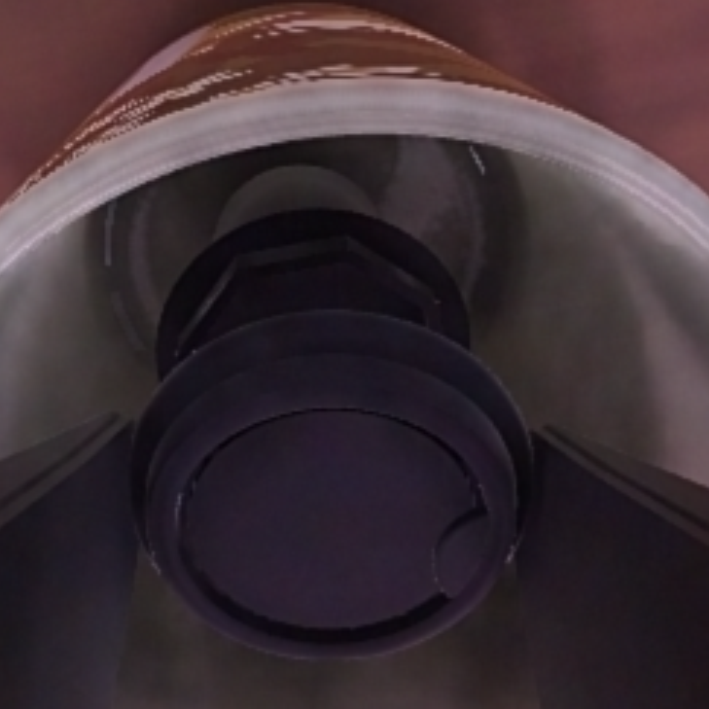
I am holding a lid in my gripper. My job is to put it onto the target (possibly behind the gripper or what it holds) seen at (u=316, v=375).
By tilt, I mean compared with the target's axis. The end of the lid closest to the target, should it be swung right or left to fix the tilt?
It should be swung left.

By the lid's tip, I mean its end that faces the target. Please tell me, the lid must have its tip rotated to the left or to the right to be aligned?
To the left.

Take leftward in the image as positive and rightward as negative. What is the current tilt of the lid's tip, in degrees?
-4°
